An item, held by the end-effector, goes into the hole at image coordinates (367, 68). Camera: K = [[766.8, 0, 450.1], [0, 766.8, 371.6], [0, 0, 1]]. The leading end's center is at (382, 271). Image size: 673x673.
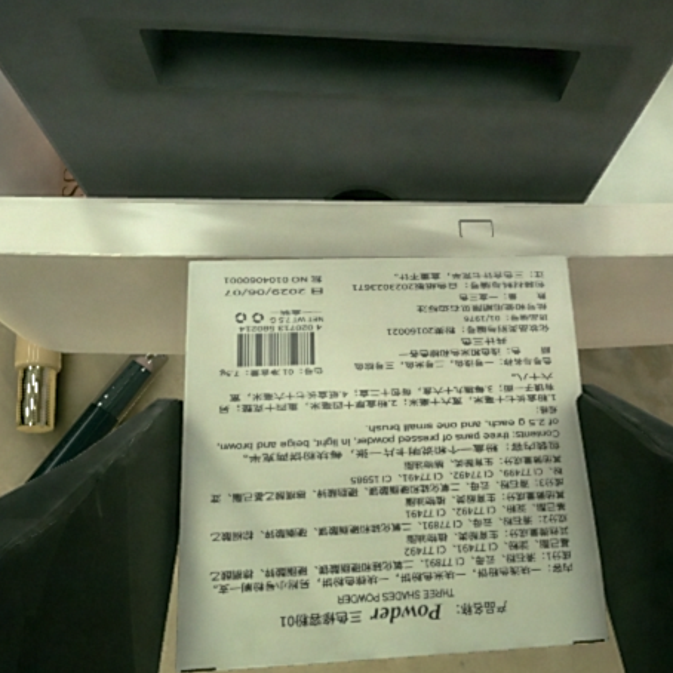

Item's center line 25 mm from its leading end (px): (386, 384)
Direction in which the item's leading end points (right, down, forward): [-0.06, -0.96, 0.27]
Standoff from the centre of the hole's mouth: 29 mm
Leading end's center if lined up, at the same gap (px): (370, 208)
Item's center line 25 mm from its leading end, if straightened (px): (384, 384)
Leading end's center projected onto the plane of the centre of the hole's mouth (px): (379, 150)

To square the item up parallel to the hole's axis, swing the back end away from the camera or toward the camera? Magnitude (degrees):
1 deg away

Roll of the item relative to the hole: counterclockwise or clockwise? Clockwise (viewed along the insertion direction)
Counterclockwise

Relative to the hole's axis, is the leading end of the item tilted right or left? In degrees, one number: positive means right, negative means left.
-1

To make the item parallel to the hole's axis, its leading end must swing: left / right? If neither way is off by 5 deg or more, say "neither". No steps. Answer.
neither

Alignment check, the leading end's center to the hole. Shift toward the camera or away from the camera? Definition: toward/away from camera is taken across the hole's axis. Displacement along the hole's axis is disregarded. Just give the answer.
Toward

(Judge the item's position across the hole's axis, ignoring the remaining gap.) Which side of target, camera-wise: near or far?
Far.
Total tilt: 1 deg
